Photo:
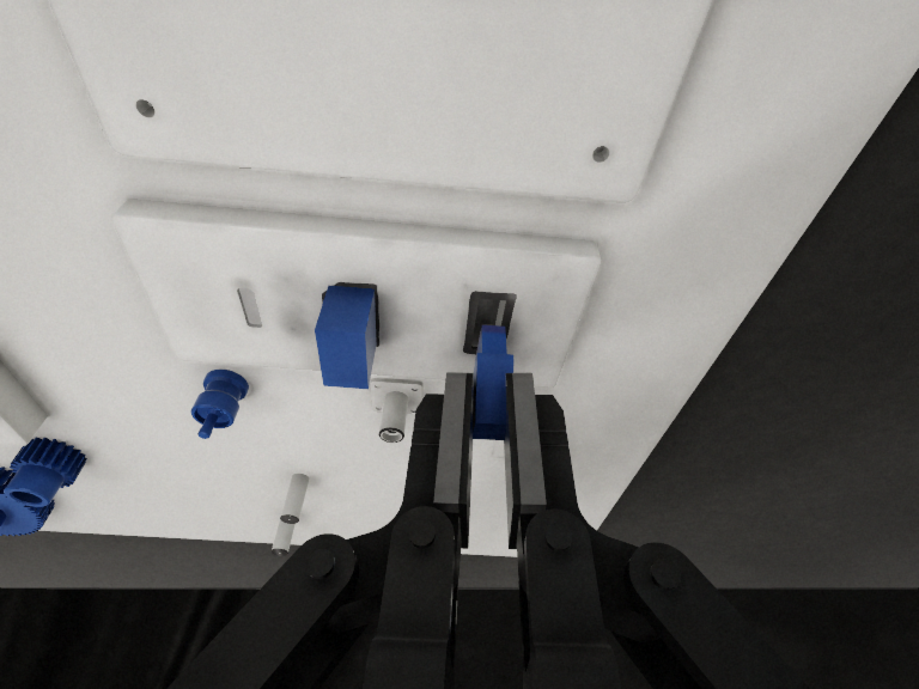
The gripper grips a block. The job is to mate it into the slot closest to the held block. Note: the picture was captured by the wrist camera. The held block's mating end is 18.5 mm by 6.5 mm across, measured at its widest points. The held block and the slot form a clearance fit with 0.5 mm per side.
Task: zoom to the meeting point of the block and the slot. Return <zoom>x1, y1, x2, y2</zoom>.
<zoom>390, 260, 580, 450</zoom>
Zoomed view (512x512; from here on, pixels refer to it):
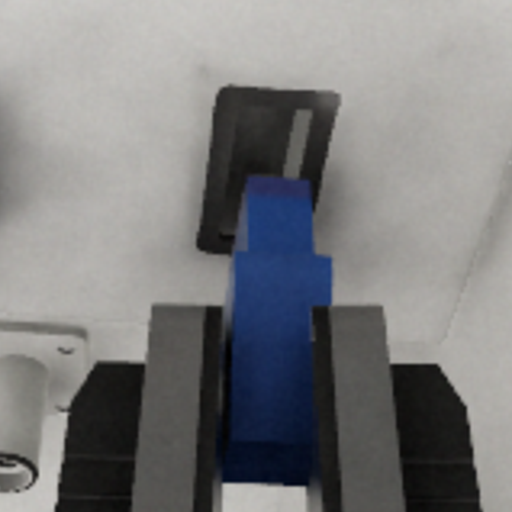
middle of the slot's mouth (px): [263, 178]
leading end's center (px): [267, 229]
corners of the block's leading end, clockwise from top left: [246, 175], [310, 179], [285, 276], [227, 273]
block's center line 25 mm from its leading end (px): [271, 449]
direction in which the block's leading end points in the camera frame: [0.02, -0.83, 0.56]
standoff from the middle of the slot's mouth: 1.7 mm
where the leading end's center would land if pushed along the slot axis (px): [266, 217]
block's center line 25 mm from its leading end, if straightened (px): [272, 425]
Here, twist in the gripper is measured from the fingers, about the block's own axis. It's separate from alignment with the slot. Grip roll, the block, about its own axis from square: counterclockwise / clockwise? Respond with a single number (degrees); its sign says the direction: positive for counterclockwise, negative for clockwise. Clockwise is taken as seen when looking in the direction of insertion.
-6
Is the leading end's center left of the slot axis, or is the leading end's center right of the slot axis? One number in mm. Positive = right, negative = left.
0.2
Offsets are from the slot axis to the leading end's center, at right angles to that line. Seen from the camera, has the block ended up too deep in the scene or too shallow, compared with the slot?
Too deep
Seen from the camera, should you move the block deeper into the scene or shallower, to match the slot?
Shallower
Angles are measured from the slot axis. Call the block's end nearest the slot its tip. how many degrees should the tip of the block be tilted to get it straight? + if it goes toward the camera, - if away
-10°
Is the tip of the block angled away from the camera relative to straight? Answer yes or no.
no
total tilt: 10°
